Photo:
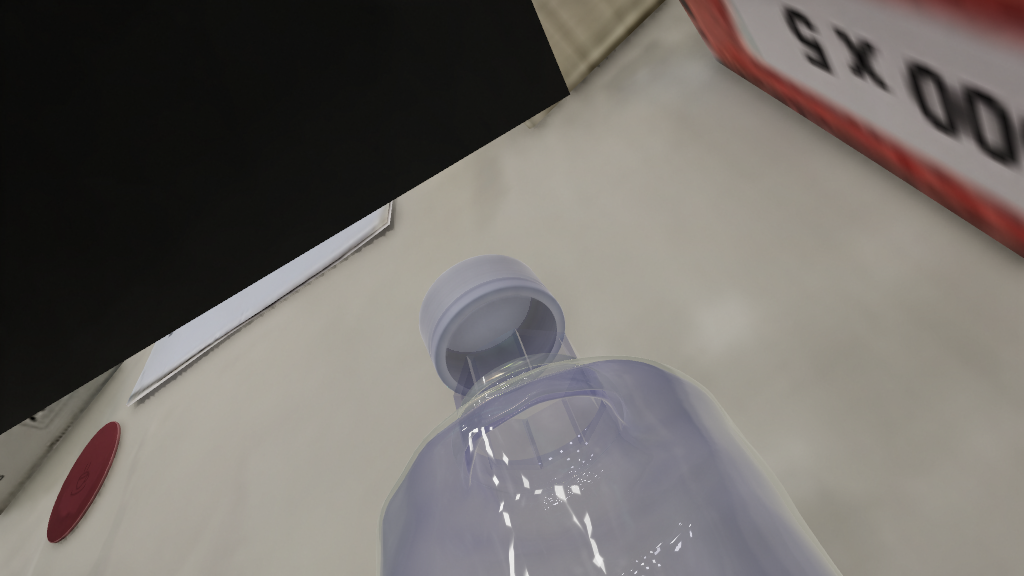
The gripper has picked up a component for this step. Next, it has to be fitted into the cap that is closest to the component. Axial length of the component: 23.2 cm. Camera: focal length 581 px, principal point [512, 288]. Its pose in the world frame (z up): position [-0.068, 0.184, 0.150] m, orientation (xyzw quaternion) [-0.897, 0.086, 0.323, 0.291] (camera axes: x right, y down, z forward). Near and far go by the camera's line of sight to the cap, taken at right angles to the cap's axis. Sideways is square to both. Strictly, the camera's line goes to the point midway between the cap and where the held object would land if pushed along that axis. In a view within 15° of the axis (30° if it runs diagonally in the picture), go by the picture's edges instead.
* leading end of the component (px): [520, 379]
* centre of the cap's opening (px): [502, 345]
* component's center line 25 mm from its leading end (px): [560, 492]
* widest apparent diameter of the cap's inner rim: 120 px
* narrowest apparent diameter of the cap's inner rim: 86 px
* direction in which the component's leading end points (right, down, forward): [-0.24, -0.58, 0.78]
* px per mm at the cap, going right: 4.6
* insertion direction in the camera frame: [-0.38, -0.52, 0.77]
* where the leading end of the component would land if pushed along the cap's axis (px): [487, 325]
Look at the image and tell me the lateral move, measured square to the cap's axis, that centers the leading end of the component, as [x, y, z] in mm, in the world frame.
[-1.6, -1.0, -7.0]
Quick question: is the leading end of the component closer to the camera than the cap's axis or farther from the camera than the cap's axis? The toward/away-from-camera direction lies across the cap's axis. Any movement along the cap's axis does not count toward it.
closer
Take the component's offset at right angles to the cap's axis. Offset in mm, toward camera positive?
7.2 mm
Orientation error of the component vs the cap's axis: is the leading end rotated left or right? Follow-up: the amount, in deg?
right, 9°
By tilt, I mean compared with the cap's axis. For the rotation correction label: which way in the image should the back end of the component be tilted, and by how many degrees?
Right, 9°
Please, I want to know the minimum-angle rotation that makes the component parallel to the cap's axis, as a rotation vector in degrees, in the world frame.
[3, 2, 8]
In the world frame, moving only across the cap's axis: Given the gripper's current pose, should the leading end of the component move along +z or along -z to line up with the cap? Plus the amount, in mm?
-z, 7.0 mm
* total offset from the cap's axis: 7.2 mm
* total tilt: 9°
